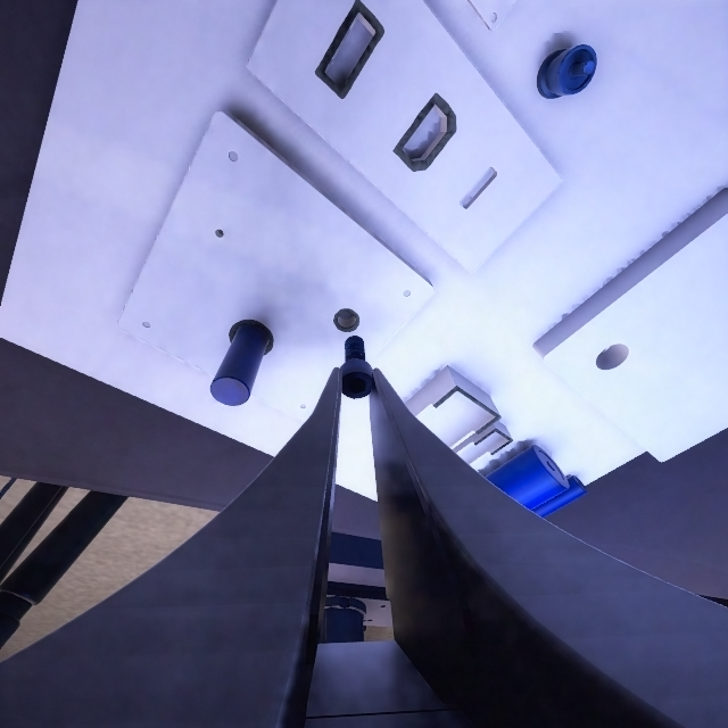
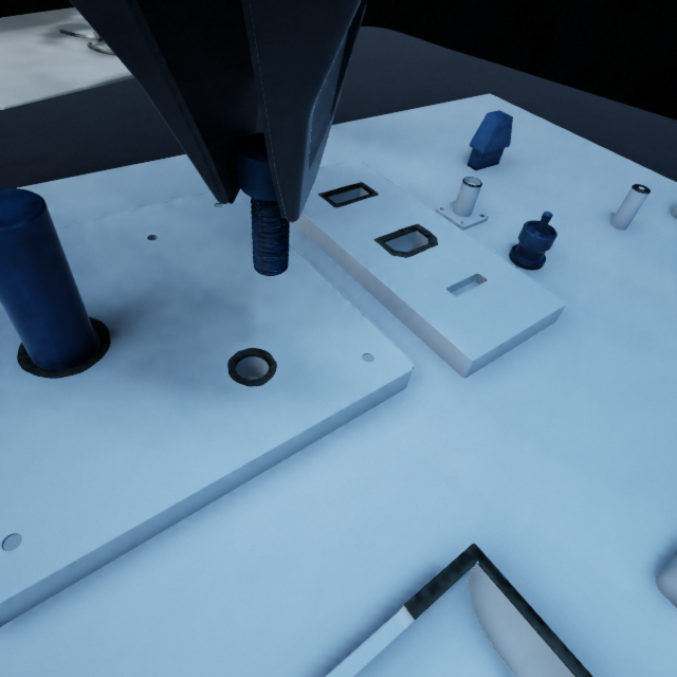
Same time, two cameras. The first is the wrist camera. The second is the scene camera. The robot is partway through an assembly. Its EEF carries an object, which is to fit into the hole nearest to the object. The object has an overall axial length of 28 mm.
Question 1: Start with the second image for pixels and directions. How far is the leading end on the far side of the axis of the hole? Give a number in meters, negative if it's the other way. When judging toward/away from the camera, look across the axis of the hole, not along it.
0.004
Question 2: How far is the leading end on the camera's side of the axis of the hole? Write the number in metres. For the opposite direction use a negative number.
-0.004
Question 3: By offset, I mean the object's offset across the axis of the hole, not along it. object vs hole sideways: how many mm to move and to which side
5 mm, left
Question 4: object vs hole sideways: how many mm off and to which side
5 mm, right
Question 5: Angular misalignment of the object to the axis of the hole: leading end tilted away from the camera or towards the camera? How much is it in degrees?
Away, 1°
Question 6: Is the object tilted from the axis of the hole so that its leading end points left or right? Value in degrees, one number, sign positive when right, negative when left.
0
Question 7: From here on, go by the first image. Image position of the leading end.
[354, 343]
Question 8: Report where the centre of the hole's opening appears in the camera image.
[346, 320]
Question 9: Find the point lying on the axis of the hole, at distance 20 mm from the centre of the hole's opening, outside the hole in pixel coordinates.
[347, 341]
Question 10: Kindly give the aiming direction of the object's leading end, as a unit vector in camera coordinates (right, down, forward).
[-0.05, -0.59, 0.81]
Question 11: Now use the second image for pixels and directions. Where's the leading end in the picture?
[270, 264]
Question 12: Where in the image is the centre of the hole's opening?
[252, 366]
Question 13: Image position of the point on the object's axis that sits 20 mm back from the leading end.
[270, 185]
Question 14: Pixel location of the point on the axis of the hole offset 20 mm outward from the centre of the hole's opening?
[250, 312]
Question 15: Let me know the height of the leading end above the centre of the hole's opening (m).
0.031 m
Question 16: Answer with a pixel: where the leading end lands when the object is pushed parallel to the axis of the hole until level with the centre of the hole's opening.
[270, 353]
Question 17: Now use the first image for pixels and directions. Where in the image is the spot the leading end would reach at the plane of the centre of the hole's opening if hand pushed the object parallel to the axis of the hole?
[352, 309]
